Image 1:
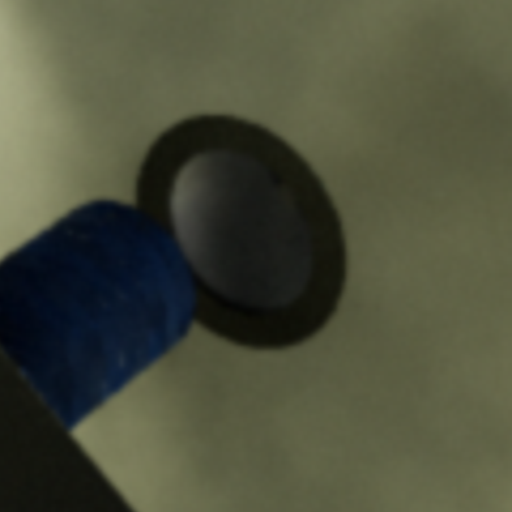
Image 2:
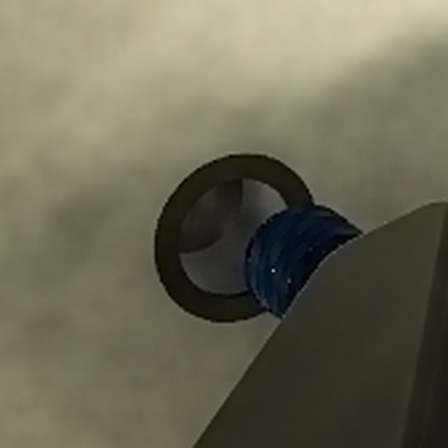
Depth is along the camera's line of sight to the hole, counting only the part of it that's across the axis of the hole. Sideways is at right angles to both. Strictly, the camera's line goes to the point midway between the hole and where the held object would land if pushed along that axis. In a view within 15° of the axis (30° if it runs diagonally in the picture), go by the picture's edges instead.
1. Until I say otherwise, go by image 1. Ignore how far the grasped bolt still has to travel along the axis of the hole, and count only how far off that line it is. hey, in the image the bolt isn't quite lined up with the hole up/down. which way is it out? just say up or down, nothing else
up
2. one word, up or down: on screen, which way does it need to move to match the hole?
down
